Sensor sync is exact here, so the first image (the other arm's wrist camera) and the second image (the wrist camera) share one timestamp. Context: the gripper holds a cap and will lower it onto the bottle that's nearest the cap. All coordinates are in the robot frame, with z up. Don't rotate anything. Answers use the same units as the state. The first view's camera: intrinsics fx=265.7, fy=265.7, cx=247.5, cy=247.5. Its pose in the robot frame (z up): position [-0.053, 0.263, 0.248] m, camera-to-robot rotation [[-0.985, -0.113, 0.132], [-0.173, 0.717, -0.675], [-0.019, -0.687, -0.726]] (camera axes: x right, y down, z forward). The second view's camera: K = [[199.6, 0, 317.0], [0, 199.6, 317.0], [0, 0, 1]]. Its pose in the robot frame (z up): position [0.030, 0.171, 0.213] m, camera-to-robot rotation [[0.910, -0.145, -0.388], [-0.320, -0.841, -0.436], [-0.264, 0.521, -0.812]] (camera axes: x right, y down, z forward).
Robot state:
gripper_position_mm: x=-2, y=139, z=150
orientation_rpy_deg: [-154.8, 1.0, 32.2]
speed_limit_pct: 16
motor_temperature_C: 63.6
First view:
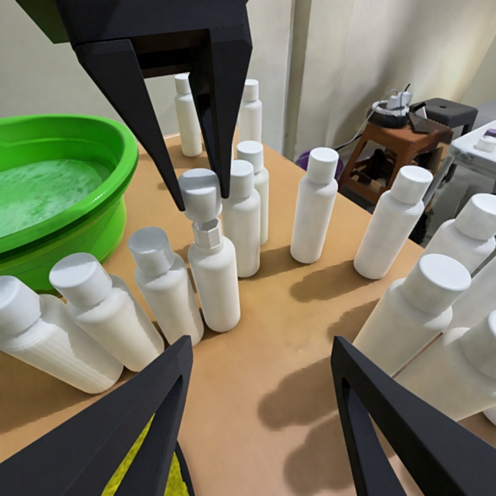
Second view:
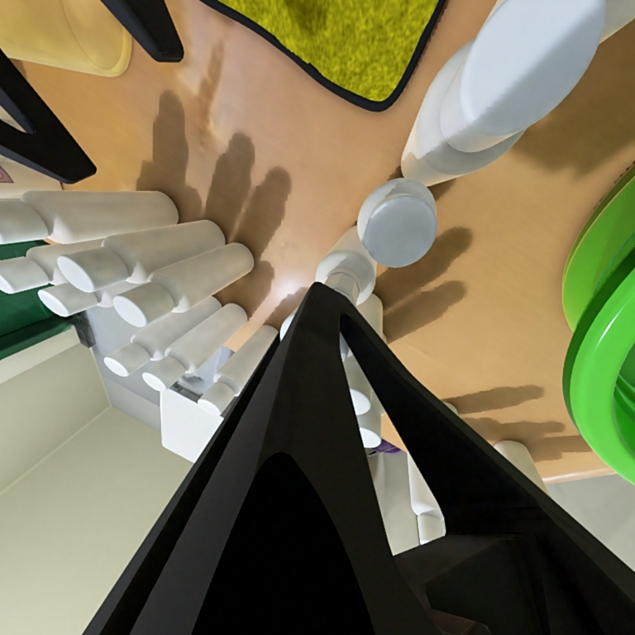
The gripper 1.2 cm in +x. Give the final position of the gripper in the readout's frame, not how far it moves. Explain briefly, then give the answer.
Now at x=-2, y=139, z=150
Move by x=12, y=0, z=0
x: -2 + 12 = 10
y: 139 + 0 = 139
z: 150 + 0 = 150
Answer: x=10, y=139, z=150
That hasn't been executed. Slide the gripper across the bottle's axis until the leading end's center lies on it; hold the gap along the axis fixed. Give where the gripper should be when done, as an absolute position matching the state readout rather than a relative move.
x=-2, y=139, z=150
